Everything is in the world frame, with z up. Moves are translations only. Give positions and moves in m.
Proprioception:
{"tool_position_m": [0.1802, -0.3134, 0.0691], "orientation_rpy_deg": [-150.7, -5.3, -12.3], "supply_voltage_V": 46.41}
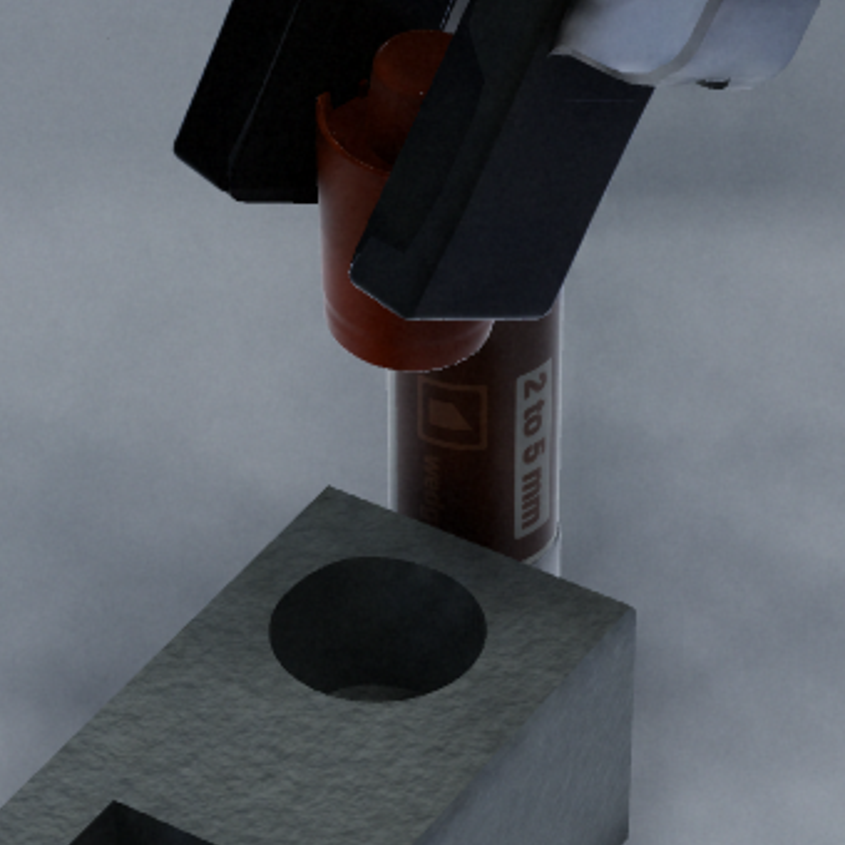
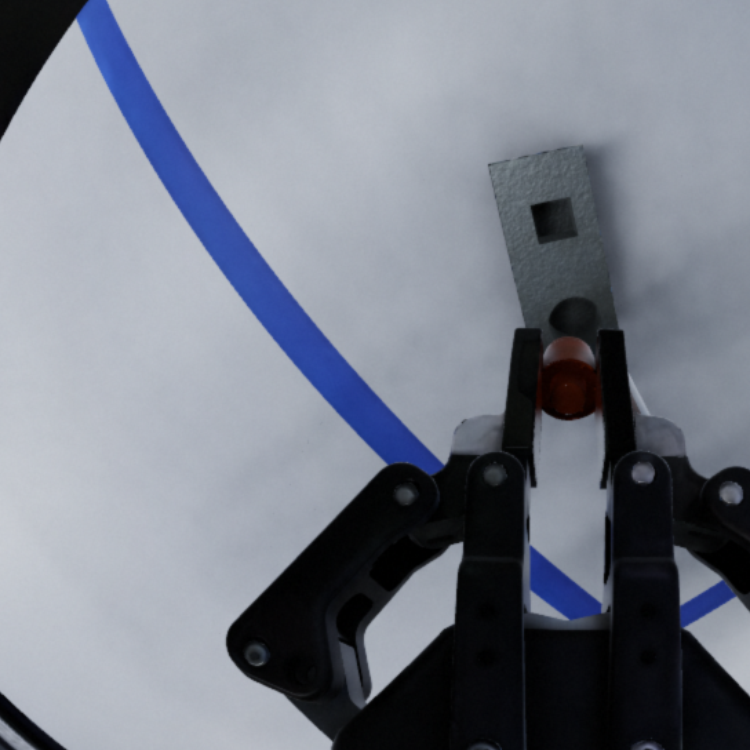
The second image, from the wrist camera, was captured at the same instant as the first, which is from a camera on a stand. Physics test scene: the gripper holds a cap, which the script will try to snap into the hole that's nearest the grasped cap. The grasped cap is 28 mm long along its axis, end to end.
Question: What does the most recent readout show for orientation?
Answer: [-150.7, -5.3, -12.3]
